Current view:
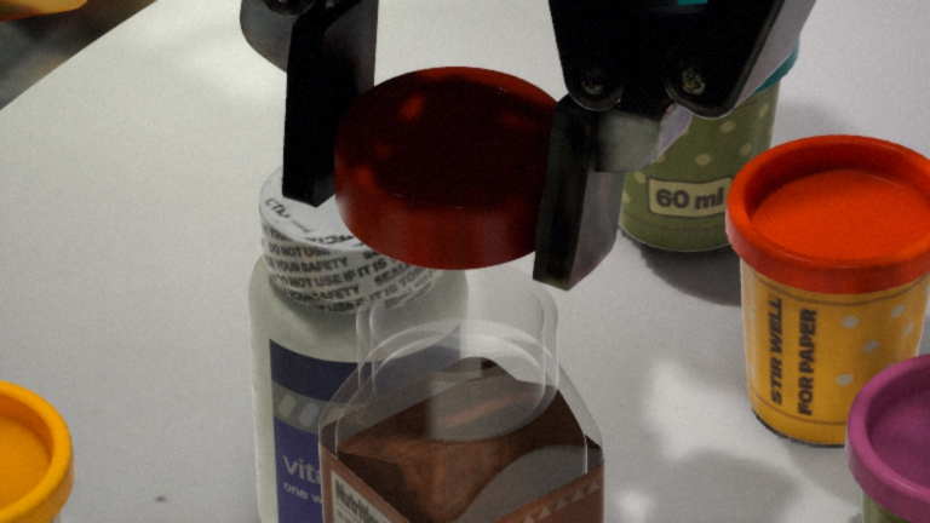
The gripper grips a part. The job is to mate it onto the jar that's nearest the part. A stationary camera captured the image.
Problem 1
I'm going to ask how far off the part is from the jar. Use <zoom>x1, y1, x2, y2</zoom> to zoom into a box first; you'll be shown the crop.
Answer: <zoom>280, 70, 660, 450</zoom>
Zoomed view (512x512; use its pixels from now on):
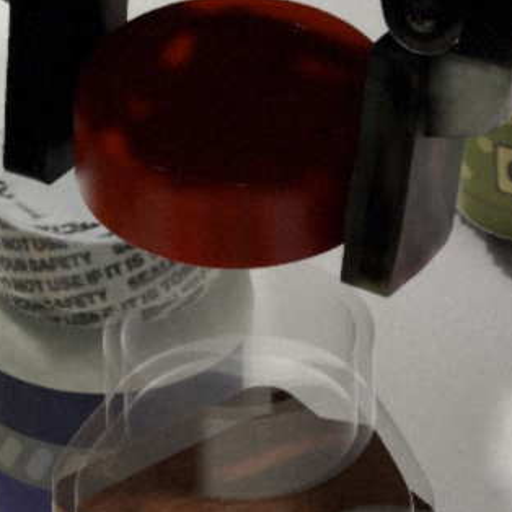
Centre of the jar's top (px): (238, 332)
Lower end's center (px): (236, 167)
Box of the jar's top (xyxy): [102, 252, 373, 416]
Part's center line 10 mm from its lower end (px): (236, 109)
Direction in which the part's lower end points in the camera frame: [0.00, 0.77, 0.64]
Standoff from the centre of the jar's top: 28.6 mm
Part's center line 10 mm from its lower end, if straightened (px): (235, 107)
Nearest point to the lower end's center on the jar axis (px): (234, 166)
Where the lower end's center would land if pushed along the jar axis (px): (241, 333)

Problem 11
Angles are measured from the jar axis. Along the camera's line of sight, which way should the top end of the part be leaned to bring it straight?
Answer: Away from the camera

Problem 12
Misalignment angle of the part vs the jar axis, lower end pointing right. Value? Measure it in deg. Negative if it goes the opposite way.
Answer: -1

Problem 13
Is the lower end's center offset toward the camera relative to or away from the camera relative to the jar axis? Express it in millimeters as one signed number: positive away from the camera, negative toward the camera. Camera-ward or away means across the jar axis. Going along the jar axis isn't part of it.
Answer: -0.3
